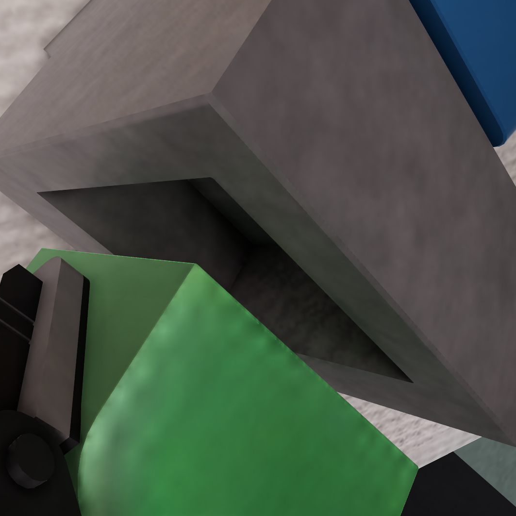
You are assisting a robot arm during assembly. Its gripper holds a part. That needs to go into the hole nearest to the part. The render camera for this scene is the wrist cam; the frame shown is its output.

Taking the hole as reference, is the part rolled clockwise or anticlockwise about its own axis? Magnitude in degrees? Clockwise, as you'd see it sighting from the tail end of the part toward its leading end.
3° anticlockwise
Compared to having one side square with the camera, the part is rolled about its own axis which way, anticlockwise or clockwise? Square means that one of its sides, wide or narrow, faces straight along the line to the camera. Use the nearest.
clockwise
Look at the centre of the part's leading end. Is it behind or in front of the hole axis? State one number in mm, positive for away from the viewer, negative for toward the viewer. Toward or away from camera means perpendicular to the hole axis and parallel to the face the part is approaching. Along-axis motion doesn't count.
0.5
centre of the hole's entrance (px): x=209, y=279
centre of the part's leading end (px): x=209, y=344
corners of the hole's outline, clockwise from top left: x=36, y=192, x=211, y=177, x=414, y=383, x=208, y=330
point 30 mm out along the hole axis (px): x=136, y=411
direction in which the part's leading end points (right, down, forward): [0.51, -0.77, 0.38]
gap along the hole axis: 11.8 mm
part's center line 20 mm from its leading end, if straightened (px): x=160, y=437
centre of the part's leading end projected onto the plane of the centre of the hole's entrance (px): x=235, y=295
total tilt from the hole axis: 3°
